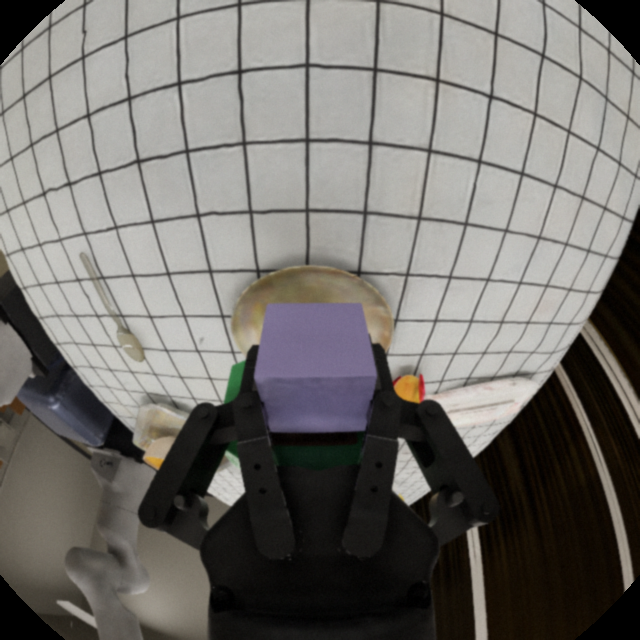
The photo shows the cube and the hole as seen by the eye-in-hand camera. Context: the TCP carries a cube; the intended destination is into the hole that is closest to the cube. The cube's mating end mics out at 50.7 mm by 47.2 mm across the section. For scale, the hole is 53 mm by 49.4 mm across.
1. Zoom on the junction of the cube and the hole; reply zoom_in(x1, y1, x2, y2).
zoom_in(210, 300, 420, 510)
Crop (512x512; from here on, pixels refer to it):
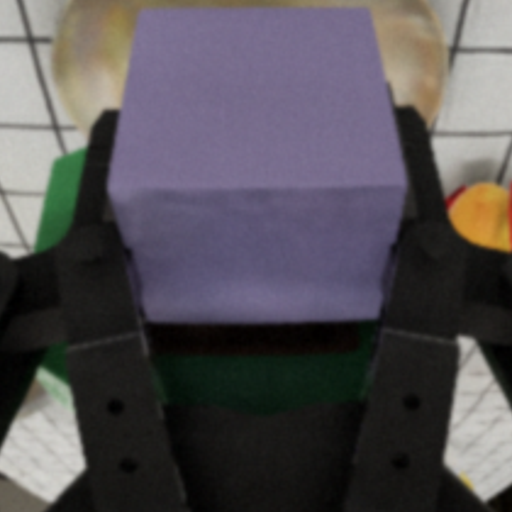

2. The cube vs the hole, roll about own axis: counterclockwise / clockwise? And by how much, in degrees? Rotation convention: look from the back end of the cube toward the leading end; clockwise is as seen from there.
0 degrees

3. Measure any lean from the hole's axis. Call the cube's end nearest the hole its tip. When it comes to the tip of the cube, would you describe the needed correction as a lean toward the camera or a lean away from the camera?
Away

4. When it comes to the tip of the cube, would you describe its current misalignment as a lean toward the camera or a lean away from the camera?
Toward

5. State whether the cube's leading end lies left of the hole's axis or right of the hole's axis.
Right

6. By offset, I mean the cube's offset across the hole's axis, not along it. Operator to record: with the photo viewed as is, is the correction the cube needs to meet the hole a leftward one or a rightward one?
Leftward

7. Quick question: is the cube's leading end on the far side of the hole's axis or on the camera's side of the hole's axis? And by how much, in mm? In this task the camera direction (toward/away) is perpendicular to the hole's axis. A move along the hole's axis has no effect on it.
Far side, 1.8 mm

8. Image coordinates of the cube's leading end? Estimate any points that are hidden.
(261, 236)

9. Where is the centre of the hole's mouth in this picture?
(228, 250)

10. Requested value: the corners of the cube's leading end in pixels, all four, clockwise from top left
(162, 161), (358, 159), (380, 321), (146, 324)

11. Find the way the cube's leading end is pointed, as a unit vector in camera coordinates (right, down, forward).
[-0.01, 0.76, 0.65]

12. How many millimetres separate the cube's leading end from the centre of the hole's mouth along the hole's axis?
2.6 mm

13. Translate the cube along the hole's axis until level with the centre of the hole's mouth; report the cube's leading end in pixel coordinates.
(261, 242)
